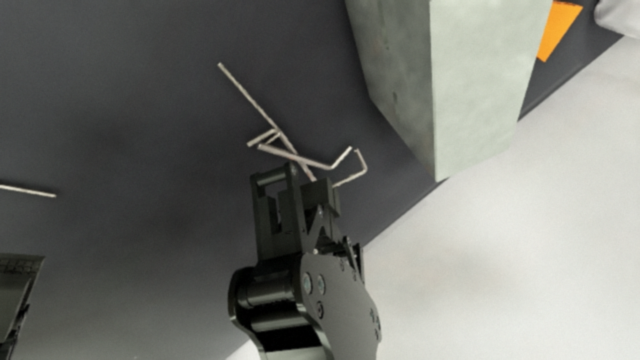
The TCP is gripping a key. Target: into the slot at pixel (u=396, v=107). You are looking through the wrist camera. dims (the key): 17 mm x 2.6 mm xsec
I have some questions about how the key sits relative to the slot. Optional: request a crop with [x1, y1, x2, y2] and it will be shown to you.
[270, 40, 460, 230]
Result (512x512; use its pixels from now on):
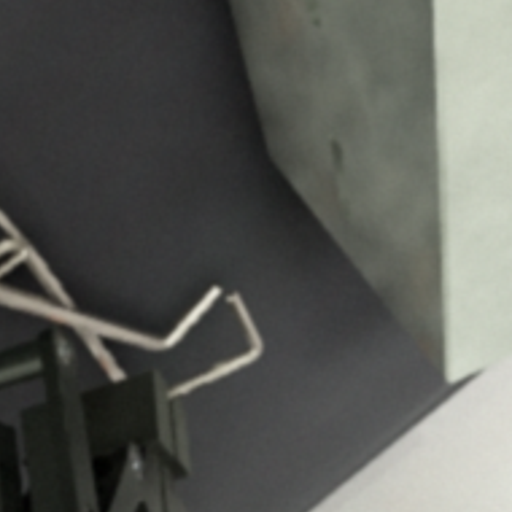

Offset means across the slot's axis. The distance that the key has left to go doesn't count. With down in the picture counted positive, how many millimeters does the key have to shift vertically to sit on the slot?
-15.8 mm
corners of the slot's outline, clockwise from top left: (328, 133), (340, 145), (353, 225), (342, 213)

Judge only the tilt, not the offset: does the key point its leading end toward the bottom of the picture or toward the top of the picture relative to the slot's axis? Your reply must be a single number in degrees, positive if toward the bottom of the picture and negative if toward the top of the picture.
0

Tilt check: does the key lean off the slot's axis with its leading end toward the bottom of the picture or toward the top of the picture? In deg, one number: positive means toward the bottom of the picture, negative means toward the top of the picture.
0
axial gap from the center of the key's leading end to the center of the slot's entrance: 24.4 mm
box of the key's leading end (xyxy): [235, 288, 266, 351]
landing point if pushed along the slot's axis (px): (369, 264)

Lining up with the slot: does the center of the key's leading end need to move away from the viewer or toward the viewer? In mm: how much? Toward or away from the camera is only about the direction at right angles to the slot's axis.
toward, 6.3 mm
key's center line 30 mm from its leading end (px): (113, 388)

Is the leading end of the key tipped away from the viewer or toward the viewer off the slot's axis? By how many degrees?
toward, 5°

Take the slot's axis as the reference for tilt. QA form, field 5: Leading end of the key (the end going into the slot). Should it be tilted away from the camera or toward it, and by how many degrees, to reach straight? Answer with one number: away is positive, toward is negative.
5°
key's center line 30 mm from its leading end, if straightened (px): (111, 389)
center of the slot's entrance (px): (341, 181)
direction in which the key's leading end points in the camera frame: [0.88, -0.43, -0.18]

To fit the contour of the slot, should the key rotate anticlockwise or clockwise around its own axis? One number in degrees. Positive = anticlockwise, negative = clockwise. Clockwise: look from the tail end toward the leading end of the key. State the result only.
-9
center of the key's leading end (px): (251, 321)
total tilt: 5°
